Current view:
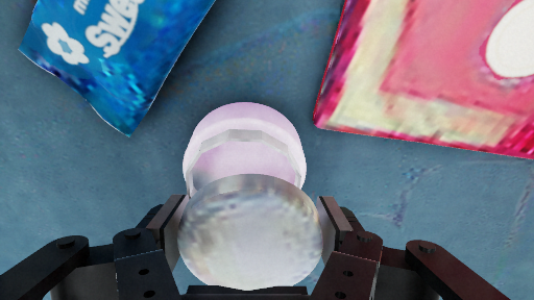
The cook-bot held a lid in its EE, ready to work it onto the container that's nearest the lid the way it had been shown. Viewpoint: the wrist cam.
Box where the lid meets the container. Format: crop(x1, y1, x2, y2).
crop(130, 30, 400, 300)
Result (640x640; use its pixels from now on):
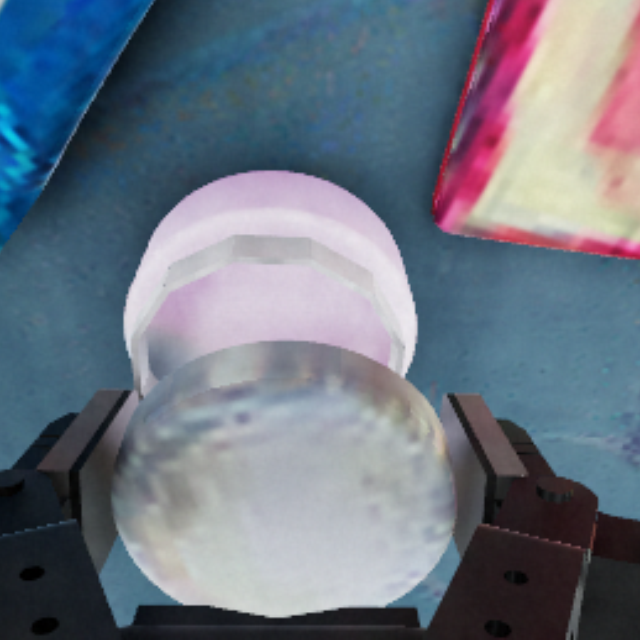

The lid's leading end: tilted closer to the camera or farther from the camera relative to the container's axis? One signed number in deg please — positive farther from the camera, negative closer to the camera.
+3

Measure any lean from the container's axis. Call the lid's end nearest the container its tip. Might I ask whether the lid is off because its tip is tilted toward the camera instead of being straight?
No

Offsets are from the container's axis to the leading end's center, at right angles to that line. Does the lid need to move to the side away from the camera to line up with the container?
No

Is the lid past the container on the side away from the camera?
Yes
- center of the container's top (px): (267, 372)
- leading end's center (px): (286, 475)
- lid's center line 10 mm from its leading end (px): (285, 517)
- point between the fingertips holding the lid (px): (289, 440)
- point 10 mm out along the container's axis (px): (265, 406)
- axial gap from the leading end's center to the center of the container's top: 19 mm
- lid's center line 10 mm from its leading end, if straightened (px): (285, 519)
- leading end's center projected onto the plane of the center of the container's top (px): (288, 406)
